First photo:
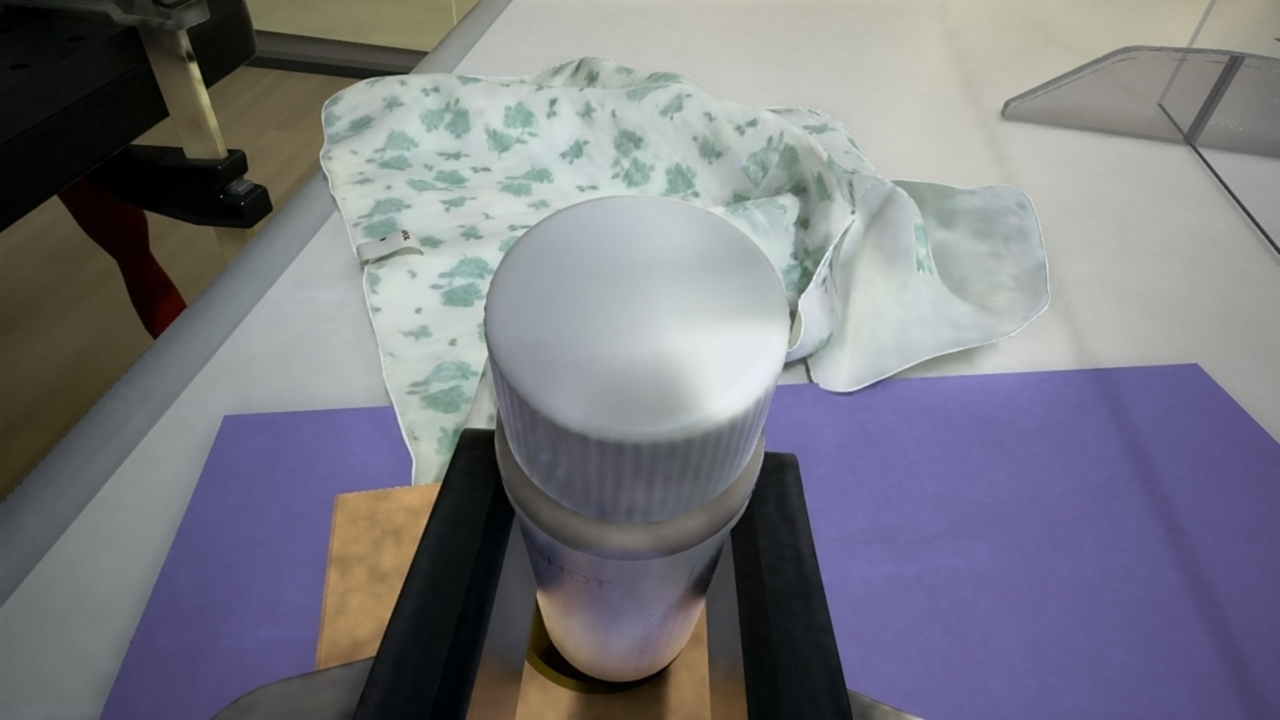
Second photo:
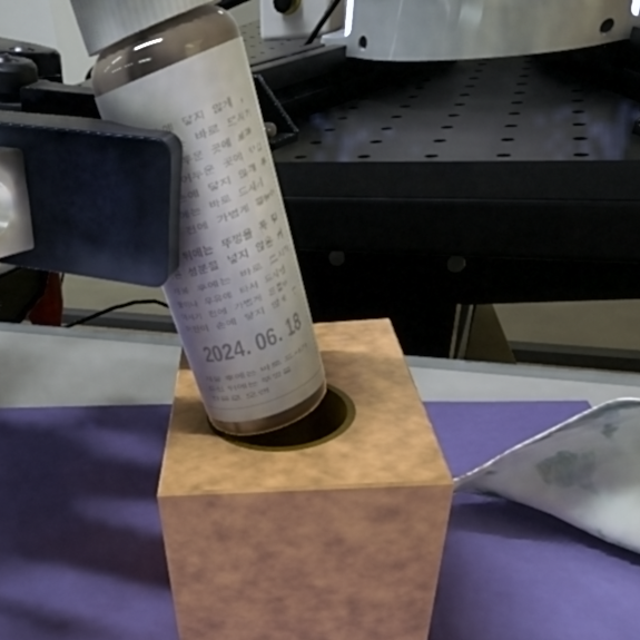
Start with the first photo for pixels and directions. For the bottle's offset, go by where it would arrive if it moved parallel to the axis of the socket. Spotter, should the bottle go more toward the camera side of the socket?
No
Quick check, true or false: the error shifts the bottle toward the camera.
True
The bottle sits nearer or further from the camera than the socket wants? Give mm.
Nearer, 1.6 mm.
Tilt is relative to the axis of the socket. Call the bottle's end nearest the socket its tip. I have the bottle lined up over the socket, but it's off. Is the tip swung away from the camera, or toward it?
Away from the camera.
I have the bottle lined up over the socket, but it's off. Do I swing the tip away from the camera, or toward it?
Toward the camera.
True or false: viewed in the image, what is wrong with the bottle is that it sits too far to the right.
True
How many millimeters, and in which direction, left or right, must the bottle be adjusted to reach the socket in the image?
2.9 mm, left
